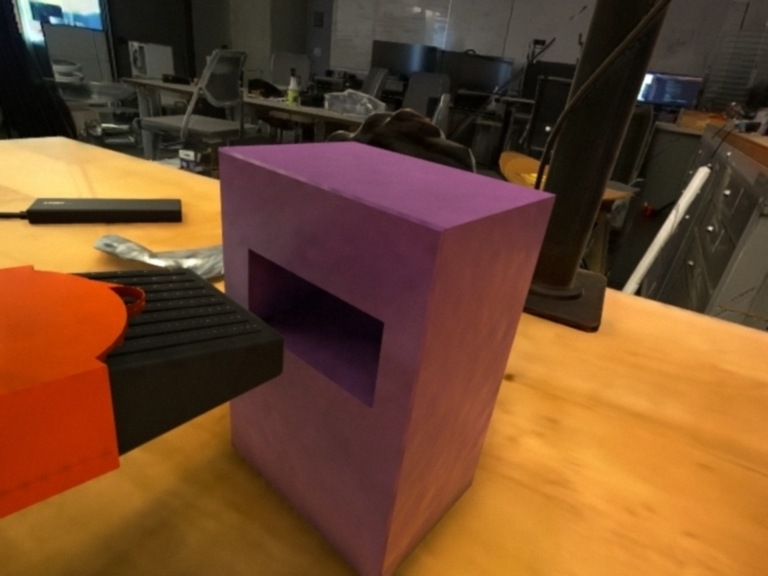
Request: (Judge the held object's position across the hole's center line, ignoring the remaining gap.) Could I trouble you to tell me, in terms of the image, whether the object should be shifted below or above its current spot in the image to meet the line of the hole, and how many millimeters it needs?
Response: Below, 7 mm
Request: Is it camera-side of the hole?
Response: No.
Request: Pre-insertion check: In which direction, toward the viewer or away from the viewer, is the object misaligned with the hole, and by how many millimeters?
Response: Away from the viewer, 3 mm
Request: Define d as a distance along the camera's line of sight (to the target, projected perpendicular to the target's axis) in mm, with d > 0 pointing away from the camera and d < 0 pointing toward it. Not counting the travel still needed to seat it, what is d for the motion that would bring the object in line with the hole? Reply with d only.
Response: -3
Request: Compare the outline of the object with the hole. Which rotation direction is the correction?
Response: Clockwise
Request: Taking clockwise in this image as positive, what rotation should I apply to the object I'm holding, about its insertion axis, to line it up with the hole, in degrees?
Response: +2°
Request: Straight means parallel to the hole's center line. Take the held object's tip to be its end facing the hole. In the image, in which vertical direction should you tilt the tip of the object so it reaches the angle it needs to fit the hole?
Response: Up
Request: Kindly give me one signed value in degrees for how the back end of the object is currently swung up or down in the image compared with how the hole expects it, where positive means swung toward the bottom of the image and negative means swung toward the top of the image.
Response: -5°
